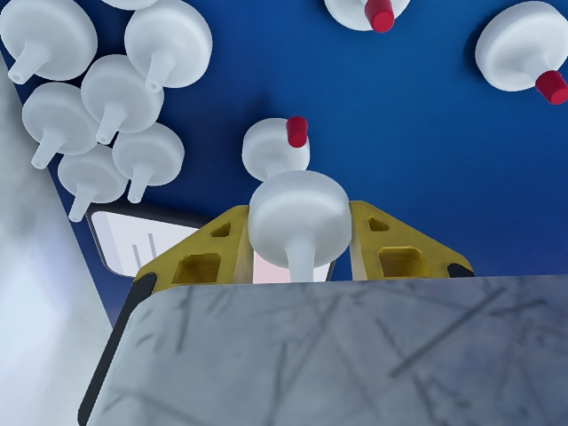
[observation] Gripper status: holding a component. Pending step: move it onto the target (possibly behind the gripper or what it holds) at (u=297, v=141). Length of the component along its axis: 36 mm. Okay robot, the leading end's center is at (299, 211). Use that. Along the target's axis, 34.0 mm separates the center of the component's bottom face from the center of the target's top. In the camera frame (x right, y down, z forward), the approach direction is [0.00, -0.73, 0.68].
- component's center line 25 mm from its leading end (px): (301, 269)
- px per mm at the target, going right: 2.7
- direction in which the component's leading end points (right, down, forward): [0.00, -0.63, 0.77]
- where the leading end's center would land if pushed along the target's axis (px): (297, 145)
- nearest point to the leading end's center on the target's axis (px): (299, 208)
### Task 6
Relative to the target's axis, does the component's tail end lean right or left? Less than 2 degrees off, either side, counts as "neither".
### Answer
neither
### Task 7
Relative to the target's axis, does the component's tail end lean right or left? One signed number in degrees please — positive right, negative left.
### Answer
0
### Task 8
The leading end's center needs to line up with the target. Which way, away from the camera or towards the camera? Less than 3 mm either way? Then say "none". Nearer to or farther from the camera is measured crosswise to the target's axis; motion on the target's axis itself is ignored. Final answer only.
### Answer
none
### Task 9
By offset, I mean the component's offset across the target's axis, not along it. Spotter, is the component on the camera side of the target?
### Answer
No
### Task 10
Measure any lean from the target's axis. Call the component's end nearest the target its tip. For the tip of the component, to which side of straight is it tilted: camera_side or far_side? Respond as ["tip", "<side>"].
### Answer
["tip", "far_side"]
